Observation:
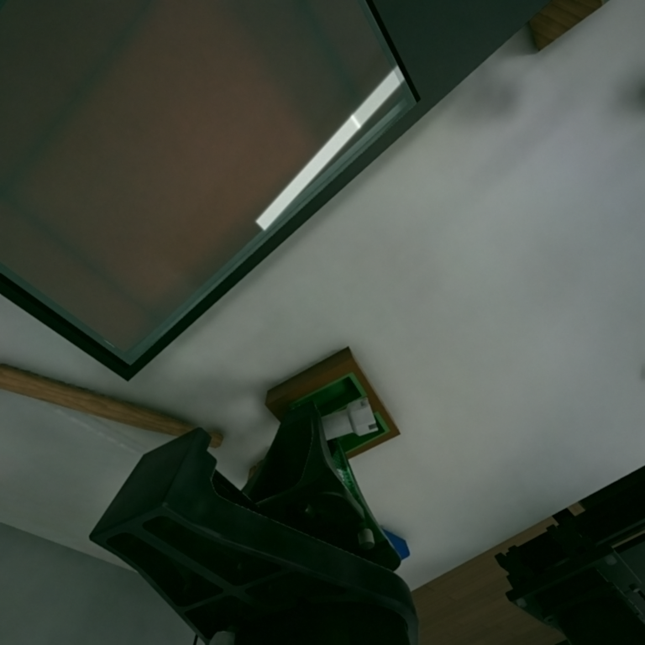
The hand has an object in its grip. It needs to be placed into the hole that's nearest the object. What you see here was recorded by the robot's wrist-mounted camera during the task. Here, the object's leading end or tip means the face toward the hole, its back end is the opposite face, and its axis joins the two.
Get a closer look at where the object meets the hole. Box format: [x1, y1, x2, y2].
[250, 340, 380, 470]
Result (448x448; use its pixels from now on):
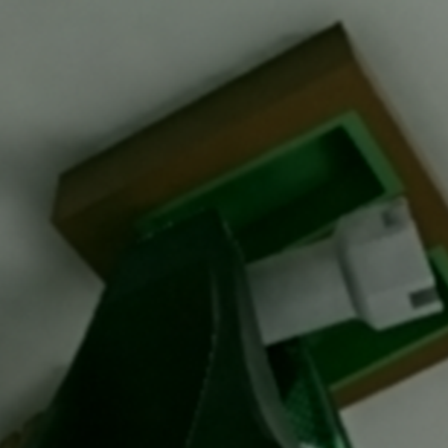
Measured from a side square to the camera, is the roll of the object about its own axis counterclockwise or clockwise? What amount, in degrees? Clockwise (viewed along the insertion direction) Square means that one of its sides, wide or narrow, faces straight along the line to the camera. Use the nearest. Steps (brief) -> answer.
Across its leading end, its midline runs from (190,279) to (406,210)
Square to the camera, that would run from (186,267) to (409,223)
So it's rolled about 8° counterclockwise
So: 8 degrees counterclockwise
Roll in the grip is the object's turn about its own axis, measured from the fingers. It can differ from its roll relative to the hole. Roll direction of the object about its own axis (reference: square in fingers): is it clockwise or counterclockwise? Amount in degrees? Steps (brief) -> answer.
Across its leading end, its midline runs from (190,279) to (406,210)
Square in the fingers, that would run from (198,292) to (400,196)
So it's rolled about 10° clockwise
So: 10 degrees clockwise
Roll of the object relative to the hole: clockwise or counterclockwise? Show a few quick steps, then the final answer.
Across its leading end, its midline runs from (190,279) to (406,210)
Matched to the hole, that would run from (200,294) to (398,193)
So it's rolled about 12° clockwise
So: Clockwise
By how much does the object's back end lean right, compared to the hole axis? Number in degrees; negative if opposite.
0
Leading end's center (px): (297,245)
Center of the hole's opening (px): (271,207)
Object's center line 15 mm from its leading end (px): (309,304)
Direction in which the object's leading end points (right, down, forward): [-0.09, -0.39, 0.92]
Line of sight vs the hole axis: 40 degrees
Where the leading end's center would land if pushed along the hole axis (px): (288,195)
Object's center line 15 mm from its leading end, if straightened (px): (309,303)
